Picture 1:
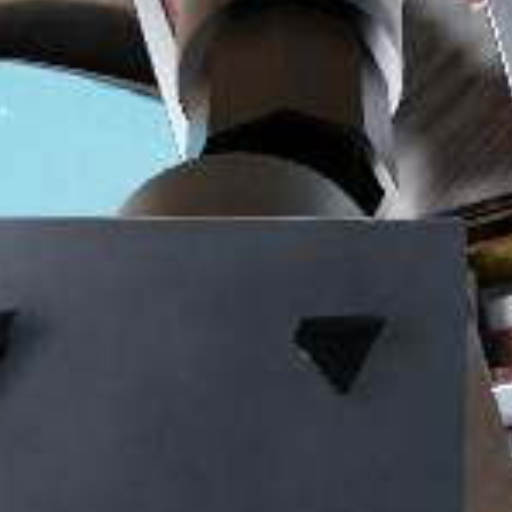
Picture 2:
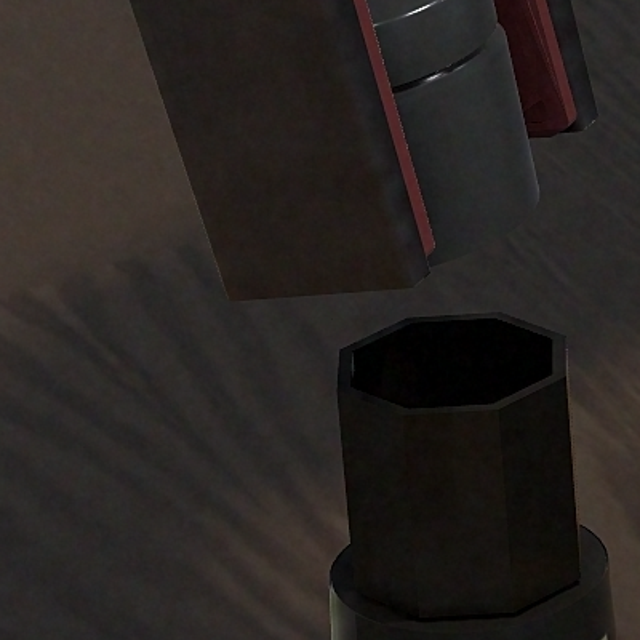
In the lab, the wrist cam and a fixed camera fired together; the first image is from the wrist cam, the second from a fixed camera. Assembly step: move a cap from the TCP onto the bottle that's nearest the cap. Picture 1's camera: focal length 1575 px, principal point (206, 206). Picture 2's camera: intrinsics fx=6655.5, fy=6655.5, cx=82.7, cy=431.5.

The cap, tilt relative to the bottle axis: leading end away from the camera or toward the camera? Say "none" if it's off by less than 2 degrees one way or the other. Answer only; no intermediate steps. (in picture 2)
toward
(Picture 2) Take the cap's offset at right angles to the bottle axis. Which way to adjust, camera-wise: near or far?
Far.
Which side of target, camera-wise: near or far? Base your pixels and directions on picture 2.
Near.
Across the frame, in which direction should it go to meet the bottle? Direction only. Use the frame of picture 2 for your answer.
right
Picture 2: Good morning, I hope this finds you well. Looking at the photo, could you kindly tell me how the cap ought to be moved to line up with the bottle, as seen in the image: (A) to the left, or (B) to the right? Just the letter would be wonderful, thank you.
B
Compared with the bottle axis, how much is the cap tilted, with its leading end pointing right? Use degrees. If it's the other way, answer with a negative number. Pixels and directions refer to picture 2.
7
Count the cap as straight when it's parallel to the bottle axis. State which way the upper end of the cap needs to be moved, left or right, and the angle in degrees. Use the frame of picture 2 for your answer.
Right, 7 degrees
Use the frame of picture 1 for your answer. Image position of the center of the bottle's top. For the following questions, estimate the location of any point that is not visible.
(289, 196)
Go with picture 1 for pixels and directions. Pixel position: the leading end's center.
(239, 278)
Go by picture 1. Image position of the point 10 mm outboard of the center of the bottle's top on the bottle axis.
(289, 250)
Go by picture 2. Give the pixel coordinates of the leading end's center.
(391, 222)
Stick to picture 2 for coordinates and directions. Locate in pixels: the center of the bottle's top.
(451, 362)
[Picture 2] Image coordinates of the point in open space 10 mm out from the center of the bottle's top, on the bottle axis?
(444, 275)
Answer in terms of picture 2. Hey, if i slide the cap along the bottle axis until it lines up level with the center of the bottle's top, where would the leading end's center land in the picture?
(405, 380)
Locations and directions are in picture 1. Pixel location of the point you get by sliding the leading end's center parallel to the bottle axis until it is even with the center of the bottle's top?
(243, 179)
